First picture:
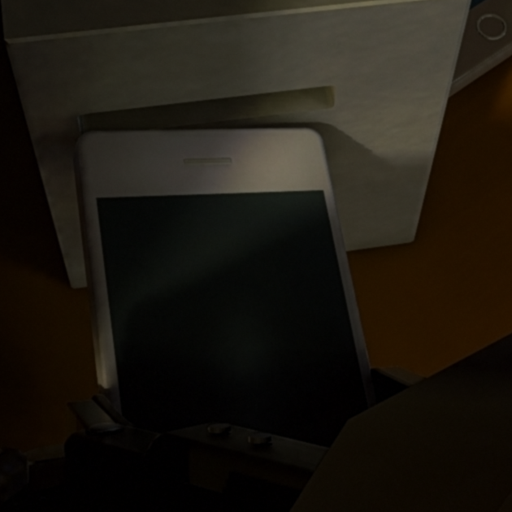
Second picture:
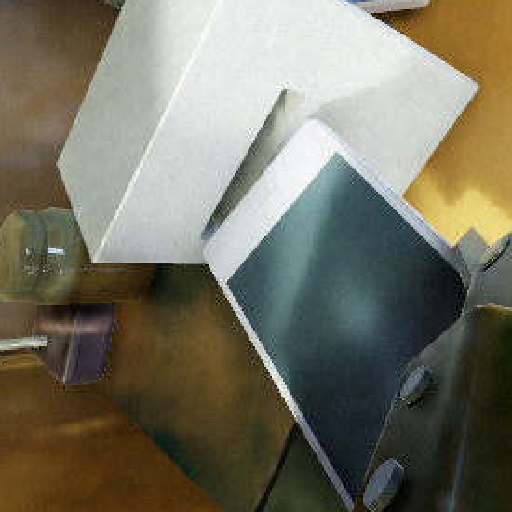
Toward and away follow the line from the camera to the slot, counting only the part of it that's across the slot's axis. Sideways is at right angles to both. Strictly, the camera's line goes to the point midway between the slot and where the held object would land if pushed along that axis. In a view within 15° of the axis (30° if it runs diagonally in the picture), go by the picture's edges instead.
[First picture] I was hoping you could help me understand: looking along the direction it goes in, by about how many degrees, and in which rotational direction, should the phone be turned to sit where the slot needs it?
13° counterclockwise
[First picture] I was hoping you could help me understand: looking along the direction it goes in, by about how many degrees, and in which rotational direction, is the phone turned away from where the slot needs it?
13° clockwise
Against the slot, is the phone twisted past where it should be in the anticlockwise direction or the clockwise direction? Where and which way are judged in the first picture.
clockwise
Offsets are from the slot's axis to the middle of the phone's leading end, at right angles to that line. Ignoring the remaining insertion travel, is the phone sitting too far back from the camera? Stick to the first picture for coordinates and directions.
Yes.
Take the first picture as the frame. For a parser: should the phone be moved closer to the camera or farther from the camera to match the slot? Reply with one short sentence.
It should be moved closer to the camera.
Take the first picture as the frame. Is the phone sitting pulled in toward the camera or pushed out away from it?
Pushed out away from the camera, 3.6 mm.
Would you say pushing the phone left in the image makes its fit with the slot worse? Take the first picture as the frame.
Yes
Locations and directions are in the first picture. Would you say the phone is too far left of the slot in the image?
Yes
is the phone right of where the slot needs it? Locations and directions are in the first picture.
no
